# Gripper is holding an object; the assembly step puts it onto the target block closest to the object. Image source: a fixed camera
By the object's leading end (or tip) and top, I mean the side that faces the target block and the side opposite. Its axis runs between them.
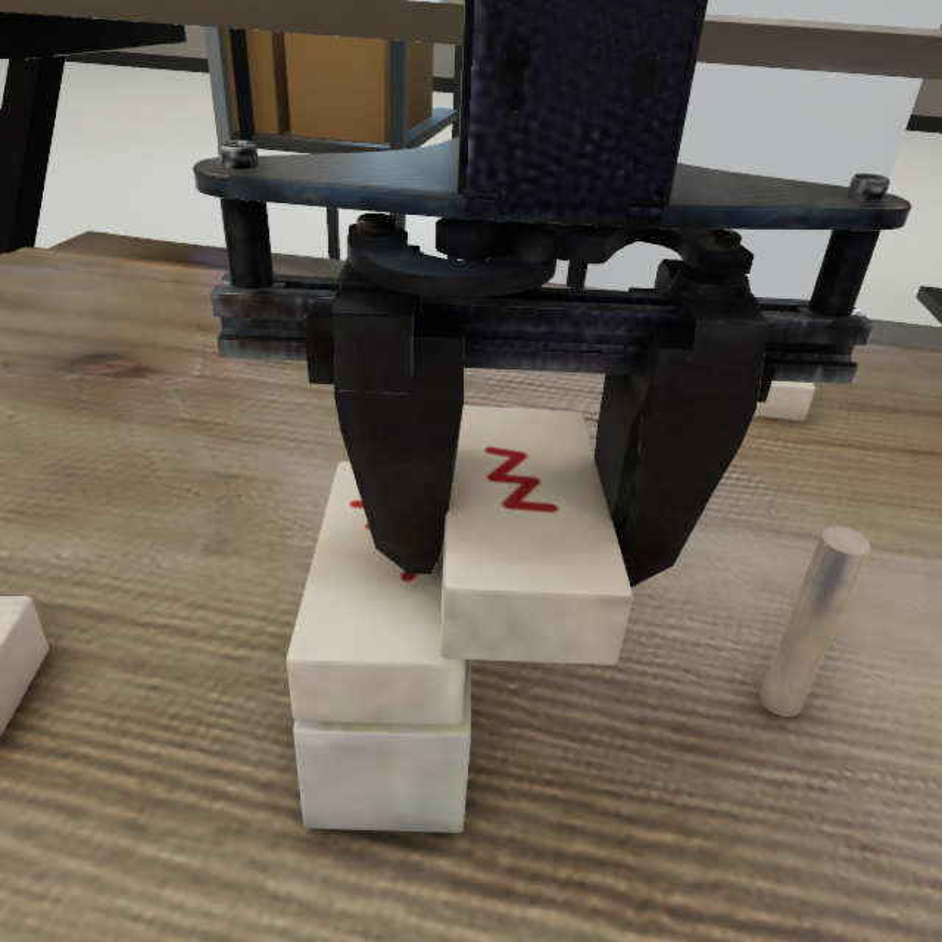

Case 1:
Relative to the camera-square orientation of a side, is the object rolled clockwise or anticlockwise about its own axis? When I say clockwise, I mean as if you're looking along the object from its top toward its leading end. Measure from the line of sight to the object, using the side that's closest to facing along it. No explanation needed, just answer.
anticlockwise

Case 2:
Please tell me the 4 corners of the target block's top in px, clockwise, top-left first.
(337, 458), (467, 464), (467, 666), (282, 660)

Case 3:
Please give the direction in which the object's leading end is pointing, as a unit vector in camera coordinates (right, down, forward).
[-0.06, 0.84, 0.53]

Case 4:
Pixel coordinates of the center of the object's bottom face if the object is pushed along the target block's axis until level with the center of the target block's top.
(517, 550)

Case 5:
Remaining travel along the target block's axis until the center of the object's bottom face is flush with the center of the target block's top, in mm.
0.7 mm

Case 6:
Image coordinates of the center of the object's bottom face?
(517, 548)

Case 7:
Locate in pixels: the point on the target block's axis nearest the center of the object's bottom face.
(391, 542)

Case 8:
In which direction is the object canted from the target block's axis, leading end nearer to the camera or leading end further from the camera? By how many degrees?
0.5° nearer

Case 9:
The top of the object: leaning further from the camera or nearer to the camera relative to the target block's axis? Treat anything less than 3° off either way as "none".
none

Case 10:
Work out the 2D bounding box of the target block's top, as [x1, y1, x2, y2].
[282, 458, 467, 666]

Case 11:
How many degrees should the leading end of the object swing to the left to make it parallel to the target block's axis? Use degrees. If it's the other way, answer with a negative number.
-0.2

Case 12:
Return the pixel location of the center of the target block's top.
(391, 544)

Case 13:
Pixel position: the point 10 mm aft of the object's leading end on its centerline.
(522, 505)
